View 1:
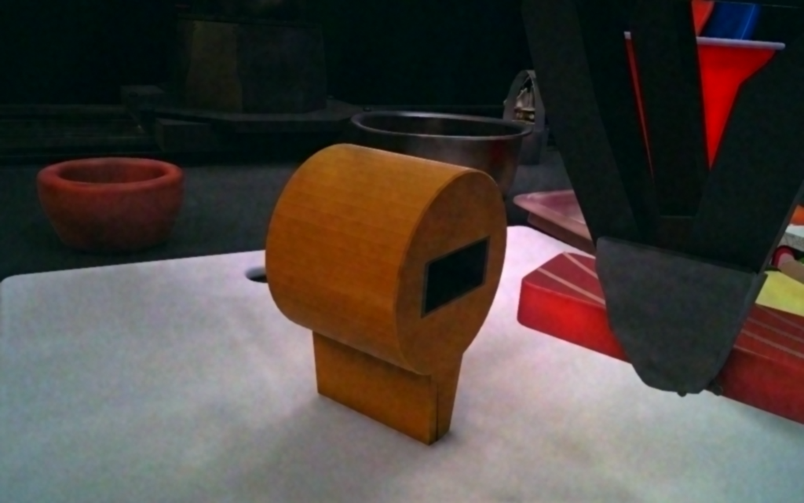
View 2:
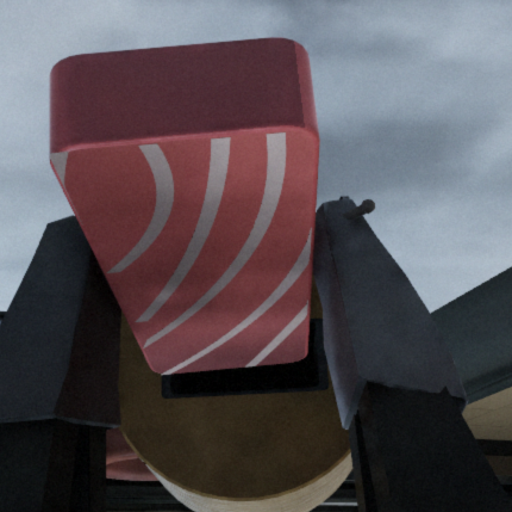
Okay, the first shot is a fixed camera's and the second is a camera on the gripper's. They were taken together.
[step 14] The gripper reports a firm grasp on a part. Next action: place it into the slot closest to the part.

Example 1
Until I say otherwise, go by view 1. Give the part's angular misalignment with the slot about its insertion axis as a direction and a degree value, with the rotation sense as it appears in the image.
anticlockwise 3 deg

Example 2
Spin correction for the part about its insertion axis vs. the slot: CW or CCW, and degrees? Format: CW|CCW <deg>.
CW 3

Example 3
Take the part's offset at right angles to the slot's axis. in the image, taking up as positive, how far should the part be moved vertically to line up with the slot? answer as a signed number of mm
-3.5 mm

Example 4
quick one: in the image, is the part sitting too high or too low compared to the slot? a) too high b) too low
a

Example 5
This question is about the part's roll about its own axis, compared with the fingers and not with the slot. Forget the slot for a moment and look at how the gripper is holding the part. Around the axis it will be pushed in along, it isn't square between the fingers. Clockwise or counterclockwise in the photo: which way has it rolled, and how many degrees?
counterclockwise, 2 degrees

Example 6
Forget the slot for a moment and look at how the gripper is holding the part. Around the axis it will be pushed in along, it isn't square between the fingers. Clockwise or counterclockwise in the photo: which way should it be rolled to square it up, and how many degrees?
clockwise, 2 degrees

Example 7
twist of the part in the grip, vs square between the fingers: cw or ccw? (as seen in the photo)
ccw
